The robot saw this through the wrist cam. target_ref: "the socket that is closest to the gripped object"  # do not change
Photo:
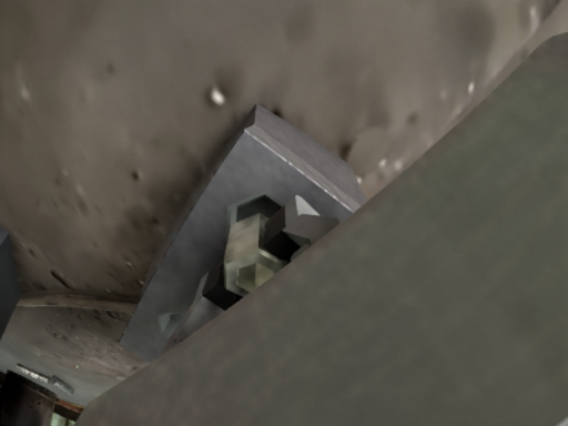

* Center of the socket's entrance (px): (261, 229)
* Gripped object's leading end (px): (257, 240)
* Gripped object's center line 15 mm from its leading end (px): (256, 265)
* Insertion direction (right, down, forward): [0.05, -0.37, 0.93]
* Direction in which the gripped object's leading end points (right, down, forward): [-0.05, -0.49, 0.87]
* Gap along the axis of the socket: 3 mm
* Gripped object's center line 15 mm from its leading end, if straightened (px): (251, 260)
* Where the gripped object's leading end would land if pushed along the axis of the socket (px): (258, 236)
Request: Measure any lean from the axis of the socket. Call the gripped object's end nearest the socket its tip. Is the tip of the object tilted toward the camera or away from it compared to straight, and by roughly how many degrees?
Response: Toward the camera, 6°
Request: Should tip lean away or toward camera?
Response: away
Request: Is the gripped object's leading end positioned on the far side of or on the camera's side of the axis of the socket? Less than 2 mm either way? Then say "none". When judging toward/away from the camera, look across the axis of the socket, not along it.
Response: Far side
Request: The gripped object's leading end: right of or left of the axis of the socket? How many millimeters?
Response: 0 mm
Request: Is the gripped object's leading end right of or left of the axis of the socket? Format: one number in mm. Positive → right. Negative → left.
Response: 0
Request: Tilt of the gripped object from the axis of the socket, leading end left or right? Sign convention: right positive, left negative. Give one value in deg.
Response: -7
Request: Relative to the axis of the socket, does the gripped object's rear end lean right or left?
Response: Right
